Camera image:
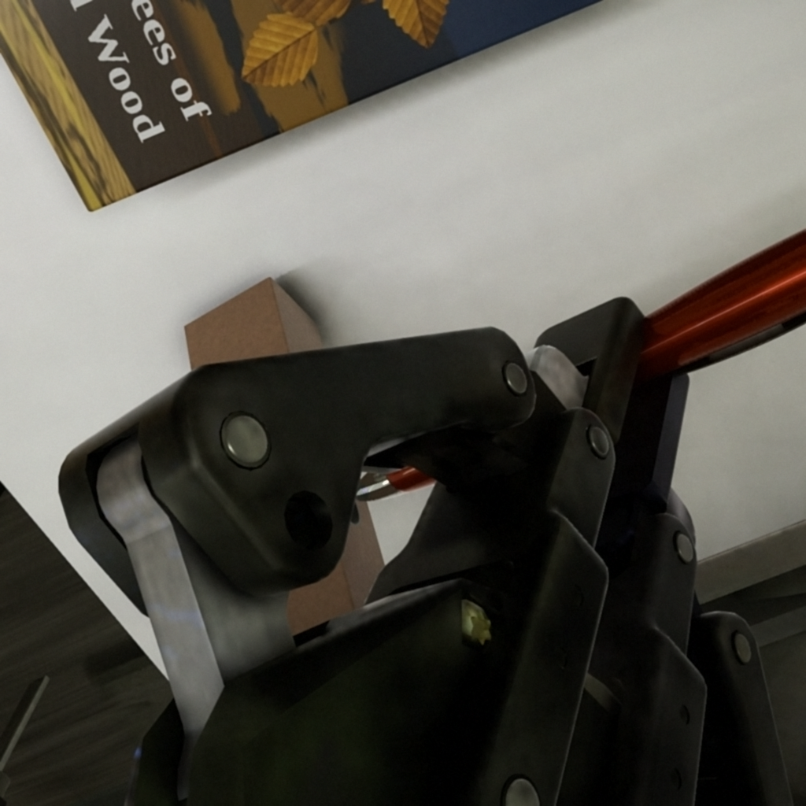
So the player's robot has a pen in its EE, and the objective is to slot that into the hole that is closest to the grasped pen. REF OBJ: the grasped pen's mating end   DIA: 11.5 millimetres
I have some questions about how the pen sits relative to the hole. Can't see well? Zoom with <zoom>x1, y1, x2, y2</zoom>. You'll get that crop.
<zoom>290, 440, 450, 600</zoom>
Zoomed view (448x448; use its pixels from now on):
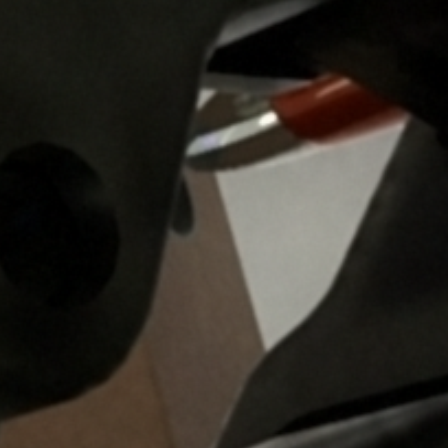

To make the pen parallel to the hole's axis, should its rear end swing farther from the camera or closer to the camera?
farther

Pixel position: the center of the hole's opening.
(157, 169)

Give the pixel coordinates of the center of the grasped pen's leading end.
(190, 151)

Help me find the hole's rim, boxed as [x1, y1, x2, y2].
[119, 105, 194, 235]

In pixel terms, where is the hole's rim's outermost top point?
(125, 105)

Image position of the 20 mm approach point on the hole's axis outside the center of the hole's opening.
(352, 71)

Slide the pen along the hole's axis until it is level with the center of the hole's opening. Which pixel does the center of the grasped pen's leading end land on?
(154, 170)

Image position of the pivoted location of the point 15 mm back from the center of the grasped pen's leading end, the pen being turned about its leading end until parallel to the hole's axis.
(337, 77)

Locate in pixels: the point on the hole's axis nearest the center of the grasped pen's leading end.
(193, 151)
